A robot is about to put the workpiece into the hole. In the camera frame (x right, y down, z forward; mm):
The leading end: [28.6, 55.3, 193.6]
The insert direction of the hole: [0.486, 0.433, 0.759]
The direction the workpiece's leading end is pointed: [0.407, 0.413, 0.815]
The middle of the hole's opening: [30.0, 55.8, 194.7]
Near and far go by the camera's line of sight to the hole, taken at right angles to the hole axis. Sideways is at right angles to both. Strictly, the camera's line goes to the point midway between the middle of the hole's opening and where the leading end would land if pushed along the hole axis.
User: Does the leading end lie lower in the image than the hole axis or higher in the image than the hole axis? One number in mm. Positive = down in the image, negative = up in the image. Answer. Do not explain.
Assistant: 0.5

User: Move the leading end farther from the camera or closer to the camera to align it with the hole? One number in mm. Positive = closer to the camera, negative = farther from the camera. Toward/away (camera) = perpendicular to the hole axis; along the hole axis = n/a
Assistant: 0.5

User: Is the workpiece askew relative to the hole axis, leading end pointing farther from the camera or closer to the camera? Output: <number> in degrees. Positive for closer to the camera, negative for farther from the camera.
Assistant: -6
